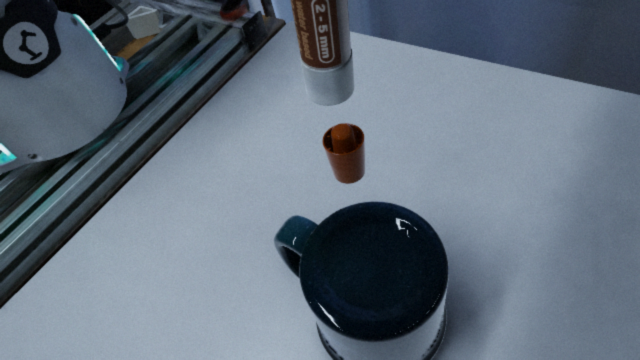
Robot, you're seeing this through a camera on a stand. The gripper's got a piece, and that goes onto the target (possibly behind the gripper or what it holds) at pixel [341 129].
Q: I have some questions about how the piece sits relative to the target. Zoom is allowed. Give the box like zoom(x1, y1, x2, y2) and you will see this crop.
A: zoom(250, 0, 430, 180)
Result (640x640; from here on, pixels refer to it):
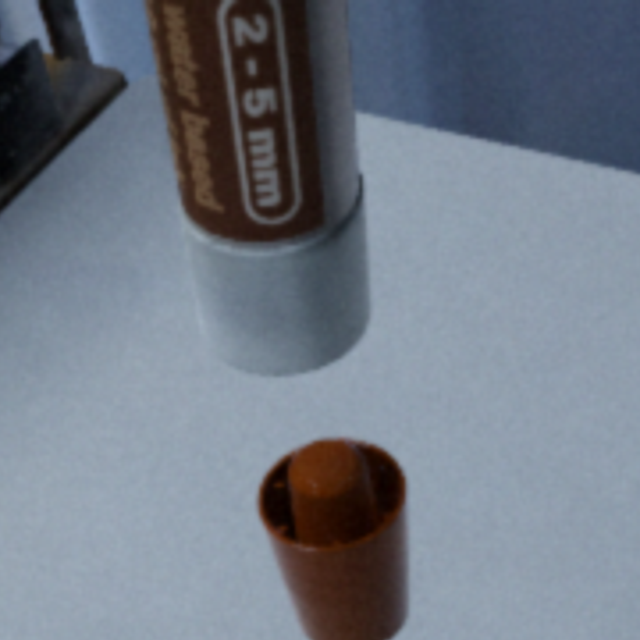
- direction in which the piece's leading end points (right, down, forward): [0.11, 0.58, 0.81]
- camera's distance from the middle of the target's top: 17.9 cm
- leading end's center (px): [285, 316]
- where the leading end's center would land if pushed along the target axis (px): [315, 469]
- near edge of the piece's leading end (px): [296, 376]

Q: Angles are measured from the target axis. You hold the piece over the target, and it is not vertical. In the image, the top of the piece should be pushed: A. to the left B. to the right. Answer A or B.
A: A

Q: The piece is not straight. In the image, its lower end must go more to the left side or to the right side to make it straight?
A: right

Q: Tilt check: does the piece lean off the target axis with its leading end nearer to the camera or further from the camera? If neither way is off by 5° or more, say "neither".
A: neither
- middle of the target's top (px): [325, 460]

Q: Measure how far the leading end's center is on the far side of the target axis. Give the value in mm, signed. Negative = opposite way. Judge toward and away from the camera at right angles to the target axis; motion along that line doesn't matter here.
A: -1

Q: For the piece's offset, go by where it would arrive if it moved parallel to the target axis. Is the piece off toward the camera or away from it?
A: toward
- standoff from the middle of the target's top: 23 mm
